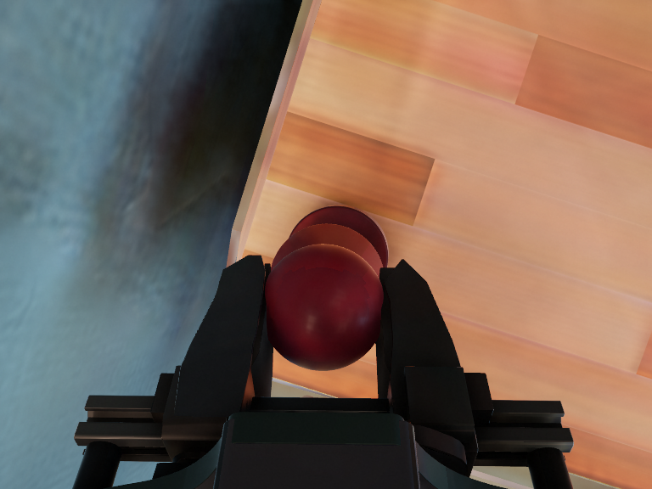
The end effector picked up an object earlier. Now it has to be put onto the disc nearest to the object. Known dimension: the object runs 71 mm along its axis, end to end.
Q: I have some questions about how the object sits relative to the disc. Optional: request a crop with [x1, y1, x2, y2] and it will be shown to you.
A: [180, 150, 420, 390]
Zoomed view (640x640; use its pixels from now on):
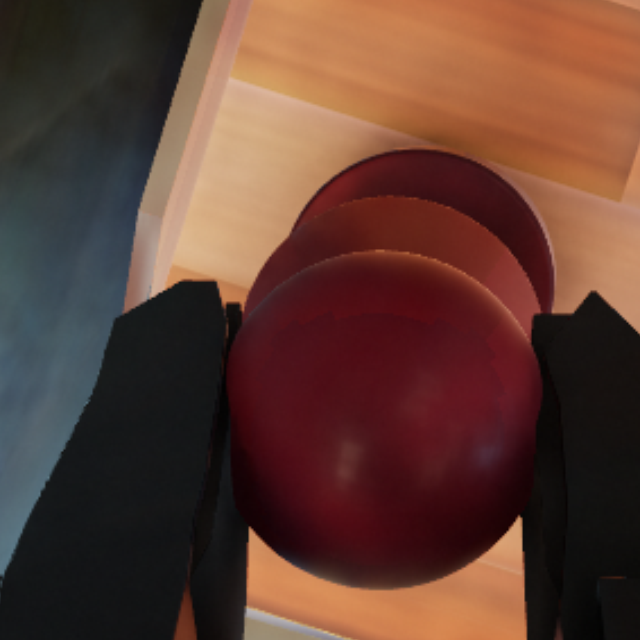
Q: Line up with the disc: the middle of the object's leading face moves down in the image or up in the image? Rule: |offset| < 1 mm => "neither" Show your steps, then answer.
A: Leading end at [391, 349], disc at [416, 287]
Gap along the axis ≈ 28.2 mm
Pushed straight on, it lands at [393, 323]
Its miss has a component of 36.2 px down in the image
Scale that way ≈ 6.87 px/mm
Offset = 36.2 / 6.87 = 5.3 mm
So: up
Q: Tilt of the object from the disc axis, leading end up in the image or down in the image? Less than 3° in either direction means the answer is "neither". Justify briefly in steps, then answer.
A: Leading end at [391, 349]
50 mm back along its center line: [383, 410]
If it were straight, that would be at [386, 420]
The difference has a component of 9.9 px up in the image
At about 10.39 px/mm, that's 9.9 / 10.39 = 1.0 mm
Its tail end leans asin(1.0 / 50) = 1° that way, so its leading end points down in the image
So: neither
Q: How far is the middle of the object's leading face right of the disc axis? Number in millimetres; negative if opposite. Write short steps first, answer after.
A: Leading end at [391, 349], disc at [416, 287]
Gap along the axis ≈ 28.2 mm
Pushed straight on, it lands at [393, 323]
Its miss has a component of 23.2 px left
Scale that way ≈ 6.88 px/mm
Offset = 23.2 / 6.88 = 3.4 mm
So: -3.4
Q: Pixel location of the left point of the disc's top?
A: [277, 287]
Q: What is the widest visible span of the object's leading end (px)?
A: 306 px
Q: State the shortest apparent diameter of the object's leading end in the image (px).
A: 303 px
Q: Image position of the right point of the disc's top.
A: [556, 287]
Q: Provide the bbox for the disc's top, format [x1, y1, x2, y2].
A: [278, 149, 555, 424]
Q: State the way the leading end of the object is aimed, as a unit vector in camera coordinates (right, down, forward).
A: [0.02, -0.05, 1.00]
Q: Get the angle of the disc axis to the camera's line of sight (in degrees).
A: 5°
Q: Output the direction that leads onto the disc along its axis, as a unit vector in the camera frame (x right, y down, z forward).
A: [0.01, -0.07, 1.00]
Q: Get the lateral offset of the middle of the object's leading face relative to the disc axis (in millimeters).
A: 6.3 mm
